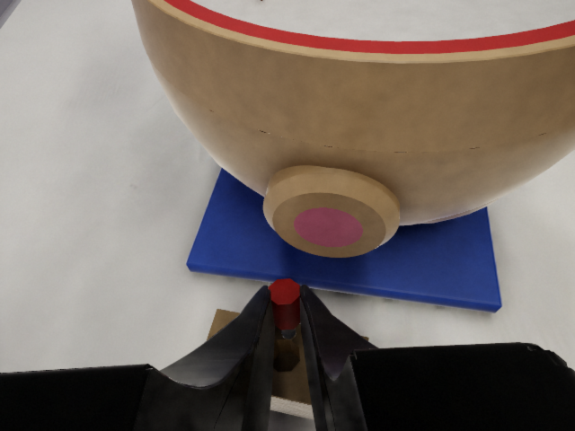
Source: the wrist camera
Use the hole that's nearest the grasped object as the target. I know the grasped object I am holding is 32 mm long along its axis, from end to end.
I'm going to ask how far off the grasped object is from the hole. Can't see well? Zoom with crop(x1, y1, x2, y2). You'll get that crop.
crop(220, 260, 350, 390)
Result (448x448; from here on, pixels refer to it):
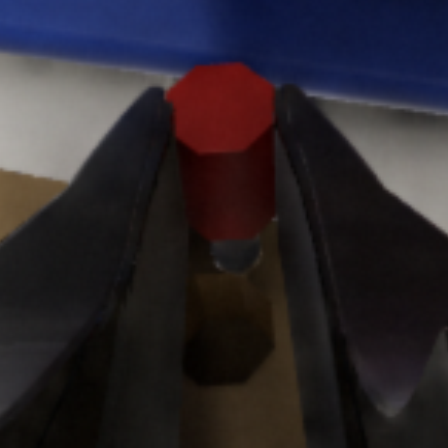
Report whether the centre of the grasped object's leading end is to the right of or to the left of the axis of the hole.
right
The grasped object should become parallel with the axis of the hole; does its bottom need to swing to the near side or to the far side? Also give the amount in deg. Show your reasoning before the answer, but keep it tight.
Bottom at (238, 268)
30 mm back along its center line: (220, 114)
If it were straight, that would be at (223, 173)
The difference has a component of 61.6 px to the far side
At about 8.86 px/mm, that's 61.6 / 8.86 = 7.0 mm
Its tail end leans asin(7.0 / 30) = 13° that way, so its bottom points to the near side
Answer: far side, 13 degrees
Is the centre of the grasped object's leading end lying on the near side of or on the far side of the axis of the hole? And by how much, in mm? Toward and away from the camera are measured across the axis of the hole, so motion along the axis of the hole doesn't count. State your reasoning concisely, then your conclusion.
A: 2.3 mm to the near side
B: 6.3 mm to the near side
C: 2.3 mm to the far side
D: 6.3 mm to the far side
Bottom at (238, 268), hole at (219, 328)
Gap along the axis ≈ 0.8 mm
Pushed straight in, it lands at (239, 270)
Its miss has a component of 52.2 px to the far side
Scale that way ≈ 8.29 px/mm
Offset = 52.2 / 8.29 = 6.3 mm
Answer: D
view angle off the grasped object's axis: 32 degrees
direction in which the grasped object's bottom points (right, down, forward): [0.07, 0.76, 0.65]
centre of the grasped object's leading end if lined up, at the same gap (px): (218, 326)
